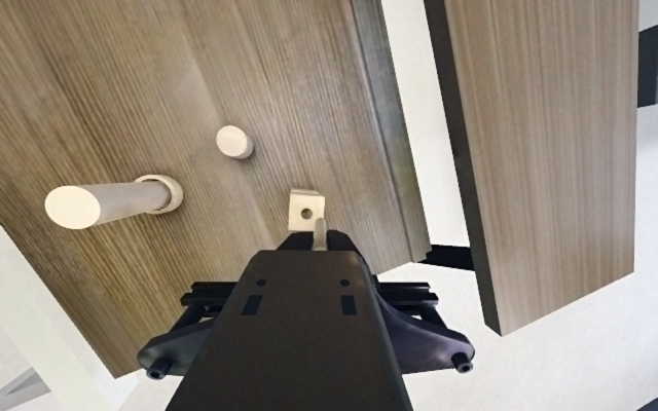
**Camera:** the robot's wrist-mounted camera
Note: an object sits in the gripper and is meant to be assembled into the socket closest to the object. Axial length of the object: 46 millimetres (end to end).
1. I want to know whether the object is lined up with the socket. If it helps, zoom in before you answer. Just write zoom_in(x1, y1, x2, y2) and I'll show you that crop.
zoom_in(290, 160, 400, 270)
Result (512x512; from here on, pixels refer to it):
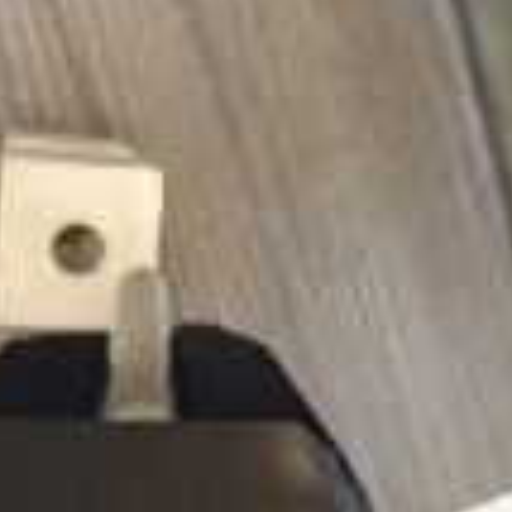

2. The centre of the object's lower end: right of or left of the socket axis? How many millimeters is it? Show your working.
Leading end at (142, 289), socket at (78, 250)
Gap along the axis ≈ 12.1 mm
Pushed straight in, it lands at (132, 273)
Its miss has a component of 53.9 px right
Scale that way ≈ 5.5 px/mm
Offset = 53.9 / 5.5 = 9.8 mm
Answer: Right, 9.8 mm

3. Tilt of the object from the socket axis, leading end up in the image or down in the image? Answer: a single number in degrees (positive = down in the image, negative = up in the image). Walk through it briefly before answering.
Leading end at (142, 289)
30 mm back along its center line: (140, 372)
If it were straight, that would be at (175, 342)
The difference has a component of 28.9 px down in the image
At about 6.98 px/mm, that's 28.9 / 6.98 = 4.1 mm
Its tail end leans asin(4.1 / 30) = 8° that way, so its leading end points up in the image
Answer: -8

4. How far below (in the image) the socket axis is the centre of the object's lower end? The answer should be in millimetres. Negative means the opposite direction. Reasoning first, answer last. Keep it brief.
Leading end at (142, 289), socket at (78, 250)
Gap along the axis ≈ 12.1 mm
Pushed straight in, it lands at (132, 273)
Its miss has a component of 25.9 px down in the image
Scale that way ≈ 5.39 px/mm
Offset = 25.9 / 5.39 = 4.8 mm
Answer: 4.8

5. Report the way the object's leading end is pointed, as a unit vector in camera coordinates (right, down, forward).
[-0.03, -0.29, 0.96]

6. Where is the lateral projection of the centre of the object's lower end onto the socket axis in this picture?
(83, 264)
